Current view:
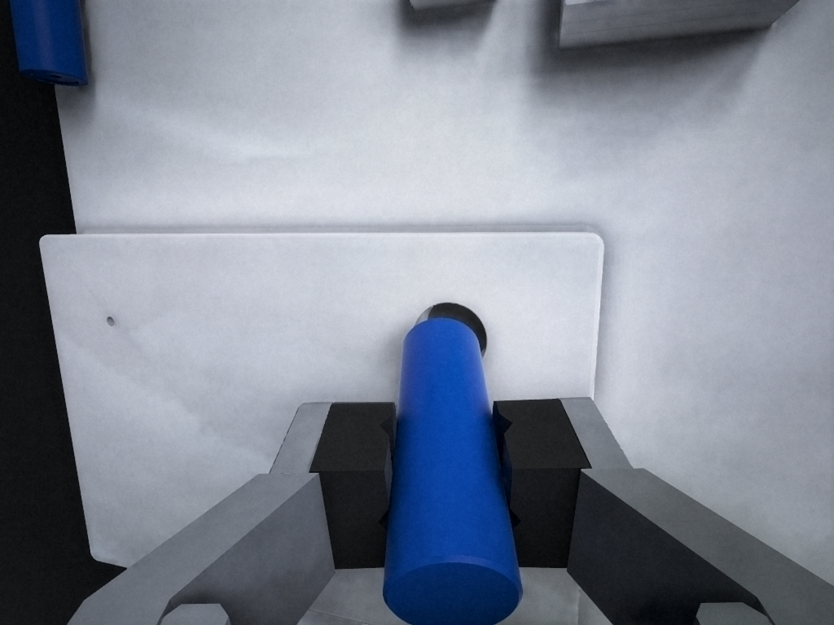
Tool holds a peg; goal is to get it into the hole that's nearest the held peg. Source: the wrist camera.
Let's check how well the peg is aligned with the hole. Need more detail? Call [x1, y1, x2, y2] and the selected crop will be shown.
[200, 225, 600, 625]
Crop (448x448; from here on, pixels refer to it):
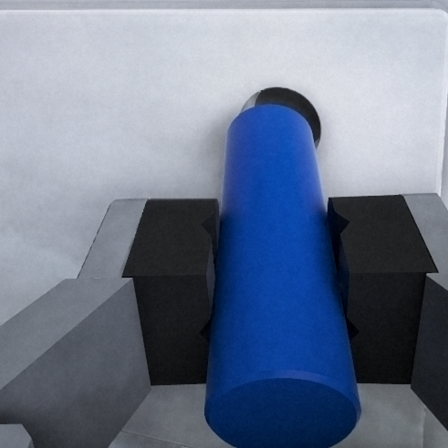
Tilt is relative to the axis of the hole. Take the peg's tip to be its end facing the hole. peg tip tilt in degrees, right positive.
-13
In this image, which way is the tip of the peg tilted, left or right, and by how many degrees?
Left, 13 degrees
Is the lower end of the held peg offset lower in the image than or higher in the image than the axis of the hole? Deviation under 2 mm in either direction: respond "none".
none
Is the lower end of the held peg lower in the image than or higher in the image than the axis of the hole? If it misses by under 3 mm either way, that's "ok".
ok
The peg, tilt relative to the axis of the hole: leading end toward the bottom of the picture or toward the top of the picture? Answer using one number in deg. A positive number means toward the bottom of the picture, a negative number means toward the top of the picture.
-20
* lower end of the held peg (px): x=269, y=139
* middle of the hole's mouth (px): x=278, y=129
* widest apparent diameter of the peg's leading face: 86 px
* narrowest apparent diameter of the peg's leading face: 70 px
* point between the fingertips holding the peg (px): x=273, y=228
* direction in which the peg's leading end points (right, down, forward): [0.02, -0.51, 0.86]
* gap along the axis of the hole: 8 mm
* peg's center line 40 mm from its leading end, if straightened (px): x=192, y=235
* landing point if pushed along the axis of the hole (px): x=277, y=129
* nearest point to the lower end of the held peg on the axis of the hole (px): x=269, y=139
